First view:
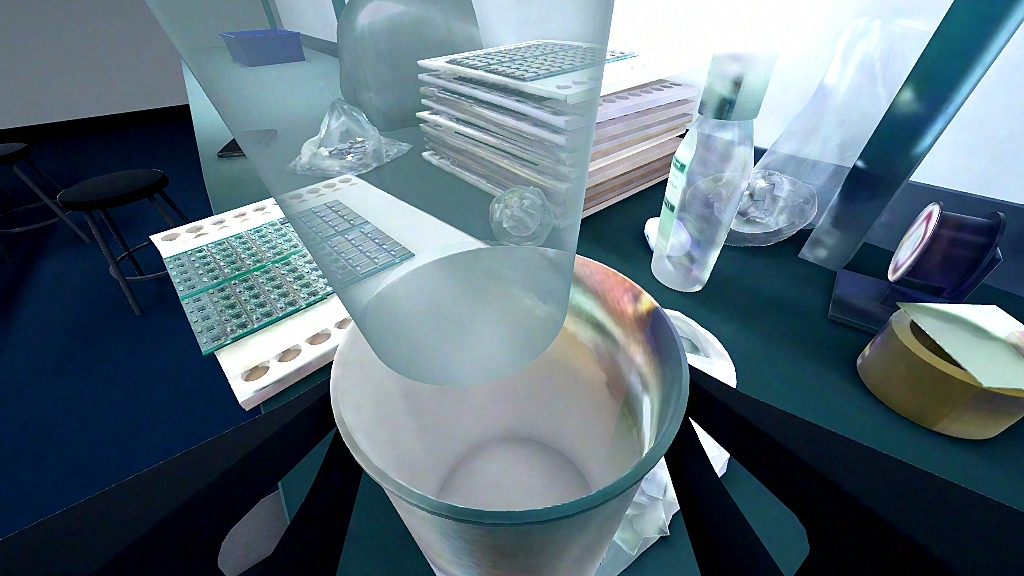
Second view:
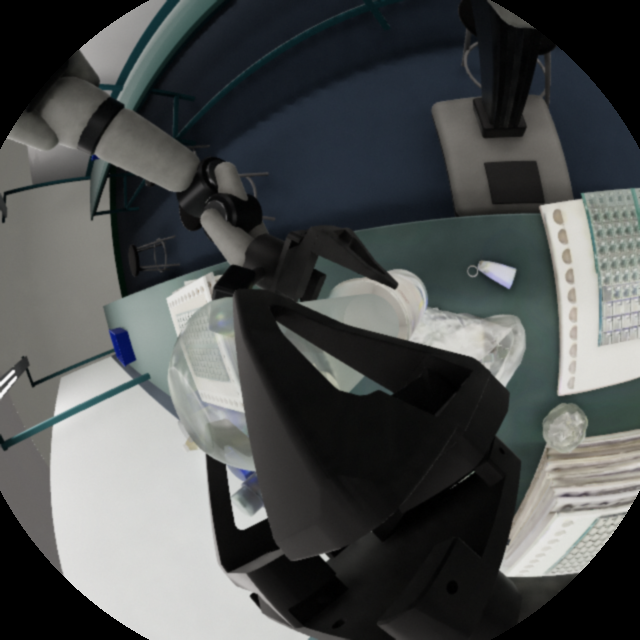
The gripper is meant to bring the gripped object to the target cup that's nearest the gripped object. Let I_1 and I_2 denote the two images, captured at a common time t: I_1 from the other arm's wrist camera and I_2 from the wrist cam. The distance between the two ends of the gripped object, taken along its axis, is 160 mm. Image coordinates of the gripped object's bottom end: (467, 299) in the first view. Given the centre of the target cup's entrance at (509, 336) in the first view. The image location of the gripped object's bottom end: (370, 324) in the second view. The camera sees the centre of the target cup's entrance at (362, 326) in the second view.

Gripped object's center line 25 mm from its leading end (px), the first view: (450, 217)
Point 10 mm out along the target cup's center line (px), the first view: (508, 307)
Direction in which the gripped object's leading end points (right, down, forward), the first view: [0.06, 0.73, 0.68]
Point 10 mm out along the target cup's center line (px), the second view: (357, 330)
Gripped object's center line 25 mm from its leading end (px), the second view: (356, 331)
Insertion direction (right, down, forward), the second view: [0.55, -0.29, 0.79]
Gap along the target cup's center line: 0.007 m
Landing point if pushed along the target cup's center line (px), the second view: (373, 321)
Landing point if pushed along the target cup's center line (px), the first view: (469, 319)
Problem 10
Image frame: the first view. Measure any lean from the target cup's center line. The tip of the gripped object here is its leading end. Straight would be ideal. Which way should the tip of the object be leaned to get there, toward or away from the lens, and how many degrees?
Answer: Toward the lens, 4°
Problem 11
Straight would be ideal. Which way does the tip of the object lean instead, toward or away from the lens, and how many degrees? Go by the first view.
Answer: Away from the lens, 4°
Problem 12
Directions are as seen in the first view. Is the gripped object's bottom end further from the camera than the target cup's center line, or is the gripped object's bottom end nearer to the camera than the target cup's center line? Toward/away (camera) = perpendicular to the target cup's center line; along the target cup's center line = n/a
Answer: Further
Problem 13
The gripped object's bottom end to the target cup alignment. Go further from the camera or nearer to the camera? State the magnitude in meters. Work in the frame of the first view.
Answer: Nearer, 0.008 m
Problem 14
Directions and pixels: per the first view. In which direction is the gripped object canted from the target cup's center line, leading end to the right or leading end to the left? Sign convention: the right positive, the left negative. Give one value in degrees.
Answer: 3
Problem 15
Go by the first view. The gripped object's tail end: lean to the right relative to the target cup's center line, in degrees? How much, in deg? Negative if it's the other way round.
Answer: -3
